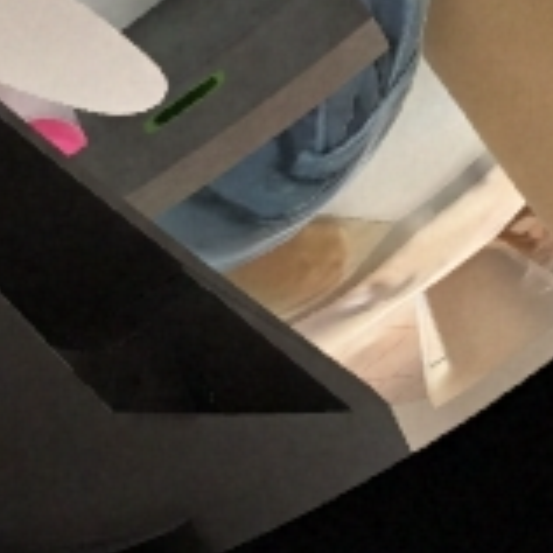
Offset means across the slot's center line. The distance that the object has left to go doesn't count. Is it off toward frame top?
No

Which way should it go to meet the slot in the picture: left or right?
Left

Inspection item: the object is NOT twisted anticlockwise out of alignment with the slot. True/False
True

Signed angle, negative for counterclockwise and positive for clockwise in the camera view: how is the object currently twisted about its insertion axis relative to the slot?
5°
